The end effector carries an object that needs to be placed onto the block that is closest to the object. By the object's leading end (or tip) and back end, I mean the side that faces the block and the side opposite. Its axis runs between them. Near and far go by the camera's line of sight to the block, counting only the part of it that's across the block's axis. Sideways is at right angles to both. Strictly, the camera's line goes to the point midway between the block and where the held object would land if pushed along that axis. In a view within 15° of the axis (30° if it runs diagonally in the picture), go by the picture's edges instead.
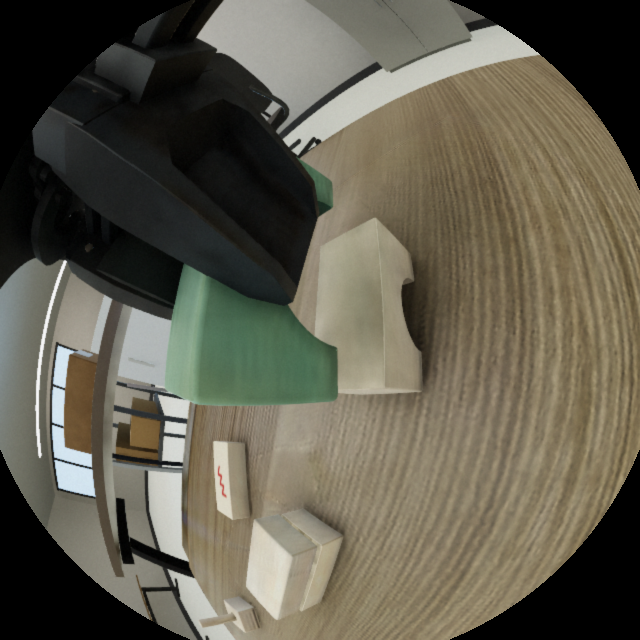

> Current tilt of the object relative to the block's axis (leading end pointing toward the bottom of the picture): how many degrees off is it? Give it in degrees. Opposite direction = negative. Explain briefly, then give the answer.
Leading end at [296, 285]
10 mm back along its center line: [266, 274]
If it were straight, that would be at [267, 271]
The difference has a component of 3.1 px toward the bottom of the picture
At about 3.92 px/mm, that's 3.1 / 3.92 = 0.8 mm
Its back end leans asin(0.8 / 10) = 5° that way, so its leading end points toward the top of the picture
Answer: -5

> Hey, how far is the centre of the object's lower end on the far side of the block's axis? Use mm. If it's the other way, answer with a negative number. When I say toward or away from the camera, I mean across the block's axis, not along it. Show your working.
Leading end at [296, 285], block at [345, 299]
Gap along the axis ≈ 21.8 mm
Pushed straight on, it lands at [346, 309]
Its miss has a component of 6.3 px nearer to the camera
Scale that way ≈ 2.06 px/mm
Offset = 6.3 / 2.06 = 3.1 mm
Answer: -3.1

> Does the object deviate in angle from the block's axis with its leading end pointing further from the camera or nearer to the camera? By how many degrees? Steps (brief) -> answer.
Leading end at [296, 285]
10 mm back along its center line: [266, 274]
If it were straight, that would be at [267, 271]
The difference has a component of 0.6 px nearer to the camera
At about 1.58 px/mm, that's 0.6 / 1.58 = 0.4 mm
Its back end leans asin(0.4 / 10) = 2° that way, so its leading end points further from the camera
Answer: further, 2°

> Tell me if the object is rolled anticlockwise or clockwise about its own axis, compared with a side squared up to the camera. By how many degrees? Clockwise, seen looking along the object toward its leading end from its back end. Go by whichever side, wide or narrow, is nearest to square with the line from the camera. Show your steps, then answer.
Across its leading end, its midline runs from [293, 398] to [301, 205]
Square to the camera, that would run from [262, 382] to [334, 189]
So it's rolled about 30° anticlockwise
Answer: anticlockwise, 30°

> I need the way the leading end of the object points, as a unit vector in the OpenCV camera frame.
[0.72, 0.20, 0.67]
